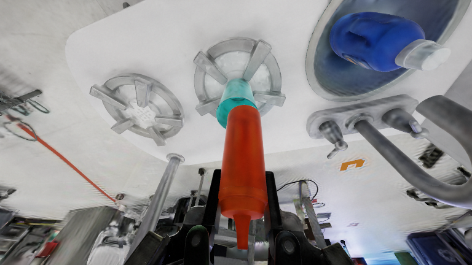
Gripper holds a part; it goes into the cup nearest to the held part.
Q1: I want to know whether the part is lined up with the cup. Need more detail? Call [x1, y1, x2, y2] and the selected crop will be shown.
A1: [110, 25, 350, 265]
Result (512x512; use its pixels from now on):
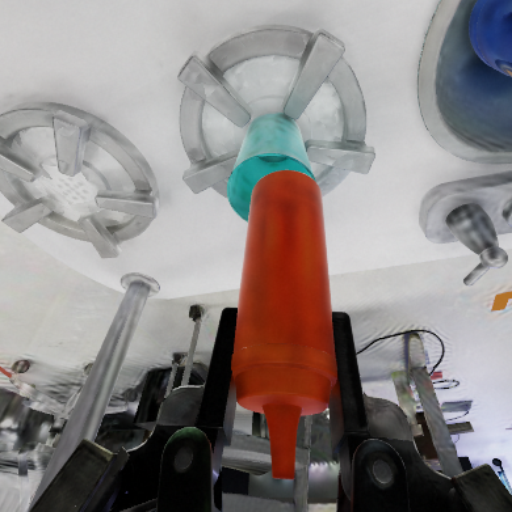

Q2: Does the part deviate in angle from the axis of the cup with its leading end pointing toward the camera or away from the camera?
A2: toward

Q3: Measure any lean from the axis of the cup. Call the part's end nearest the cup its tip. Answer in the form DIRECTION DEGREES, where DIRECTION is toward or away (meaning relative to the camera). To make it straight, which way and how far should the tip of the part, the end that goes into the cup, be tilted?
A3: away 3.6

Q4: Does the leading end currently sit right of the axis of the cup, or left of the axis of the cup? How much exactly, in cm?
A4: right, 0.76 cm

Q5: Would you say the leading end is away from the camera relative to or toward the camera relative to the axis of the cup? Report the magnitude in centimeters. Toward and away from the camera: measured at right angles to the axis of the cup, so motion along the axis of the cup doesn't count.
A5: toward, 0.31 cm

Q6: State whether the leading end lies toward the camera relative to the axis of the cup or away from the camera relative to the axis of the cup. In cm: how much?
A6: toward, 0.31 cm

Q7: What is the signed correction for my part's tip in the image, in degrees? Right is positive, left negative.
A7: -1.6°
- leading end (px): [286, 197]
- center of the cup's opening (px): [271, 194]
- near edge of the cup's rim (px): [271, 155]
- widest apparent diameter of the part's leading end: 70 px
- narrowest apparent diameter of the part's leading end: 54 px
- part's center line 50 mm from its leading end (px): [284, 279]
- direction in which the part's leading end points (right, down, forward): [0.05, -0.72, 0.69]
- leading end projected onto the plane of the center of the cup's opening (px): [286, 190]
